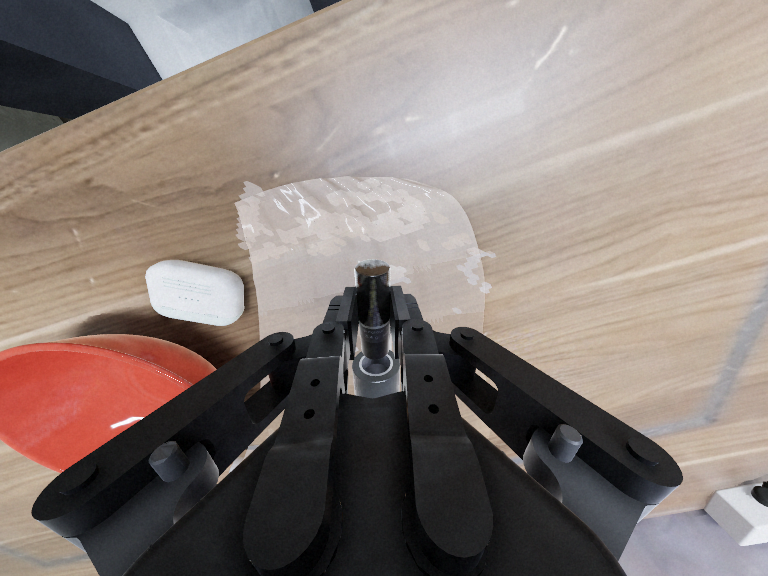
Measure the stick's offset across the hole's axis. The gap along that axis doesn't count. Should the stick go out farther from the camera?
Yes
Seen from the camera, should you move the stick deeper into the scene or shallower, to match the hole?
Deeper
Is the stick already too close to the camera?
Yes
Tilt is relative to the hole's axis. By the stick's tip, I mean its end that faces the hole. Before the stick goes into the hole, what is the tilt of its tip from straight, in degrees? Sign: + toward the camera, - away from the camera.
-9°
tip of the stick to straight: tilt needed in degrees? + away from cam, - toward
-9°
